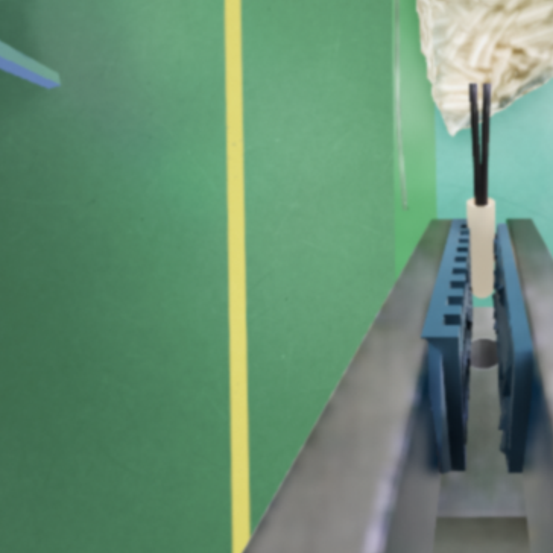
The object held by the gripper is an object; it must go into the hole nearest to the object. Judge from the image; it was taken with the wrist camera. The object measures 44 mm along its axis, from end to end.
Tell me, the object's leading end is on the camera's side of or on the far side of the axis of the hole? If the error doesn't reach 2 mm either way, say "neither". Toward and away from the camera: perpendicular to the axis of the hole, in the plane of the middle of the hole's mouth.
Camera's side

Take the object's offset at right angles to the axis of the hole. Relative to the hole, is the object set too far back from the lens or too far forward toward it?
Too far forward toward the lens, 2.9 mm.

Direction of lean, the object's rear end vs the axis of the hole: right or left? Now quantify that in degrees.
Right, 1°

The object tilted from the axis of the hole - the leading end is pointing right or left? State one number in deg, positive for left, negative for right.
+1

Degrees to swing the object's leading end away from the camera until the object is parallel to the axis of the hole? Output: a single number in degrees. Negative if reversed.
-1
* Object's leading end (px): (481,293)
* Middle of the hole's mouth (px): (483,352)
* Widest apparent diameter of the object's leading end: 23 px
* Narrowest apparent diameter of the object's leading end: 14 px
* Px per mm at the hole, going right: 3.5
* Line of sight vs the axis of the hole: 43°

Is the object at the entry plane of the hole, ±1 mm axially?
No
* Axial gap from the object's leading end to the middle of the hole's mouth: 23.2 mm
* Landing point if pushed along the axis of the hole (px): (484,360)
